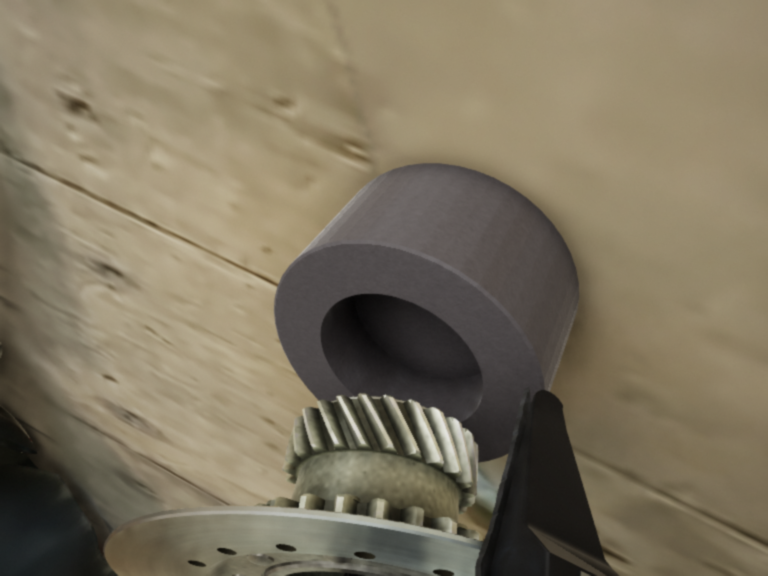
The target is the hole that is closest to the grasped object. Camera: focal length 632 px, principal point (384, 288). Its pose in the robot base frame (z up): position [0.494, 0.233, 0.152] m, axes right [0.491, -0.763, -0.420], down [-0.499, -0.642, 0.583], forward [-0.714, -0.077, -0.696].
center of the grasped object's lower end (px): (385, 435)
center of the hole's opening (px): (398, 365)
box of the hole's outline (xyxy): [320, 294, 482, 427]
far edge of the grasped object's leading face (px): (362, 468)
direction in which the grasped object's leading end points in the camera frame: [0.14, -0.76, 0.63]
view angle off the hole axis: 51°
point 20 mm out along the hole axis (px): (366, 417)
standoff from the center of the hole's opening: 1.90 cm
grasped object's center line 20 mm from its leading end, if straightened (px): (350, 499)
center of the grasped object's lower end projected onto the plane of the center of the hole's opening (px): (414, 385)

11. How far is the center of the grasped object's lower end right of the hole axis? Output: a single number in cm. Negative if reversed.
0.66

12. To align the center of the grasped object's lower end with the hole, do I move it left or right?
left

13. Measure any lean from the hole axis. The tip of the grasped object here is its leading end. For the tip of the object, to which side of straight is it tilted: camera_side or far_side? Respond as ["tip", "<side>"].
["tip", "camera_side"]

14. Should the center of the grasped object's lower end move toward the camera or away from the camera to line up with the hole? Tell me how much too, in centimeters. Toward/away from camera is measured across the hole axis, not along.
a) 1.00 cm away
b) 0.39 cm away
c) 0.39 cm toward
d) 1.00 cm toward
c

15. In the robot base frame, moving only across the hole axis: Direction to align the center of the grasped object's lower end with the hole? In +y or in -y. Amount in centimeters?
0.74 cm +y

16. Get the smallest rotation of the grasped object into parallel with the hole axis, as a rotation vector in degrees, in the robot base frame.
[-20, 0, 0]

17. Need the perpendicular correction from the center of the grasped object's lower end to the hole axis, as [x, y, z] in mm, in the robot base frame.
[2.2, 7.4, 0.0]

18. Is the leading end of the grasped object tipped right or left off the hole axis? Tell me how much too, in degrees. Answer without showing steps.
19° left
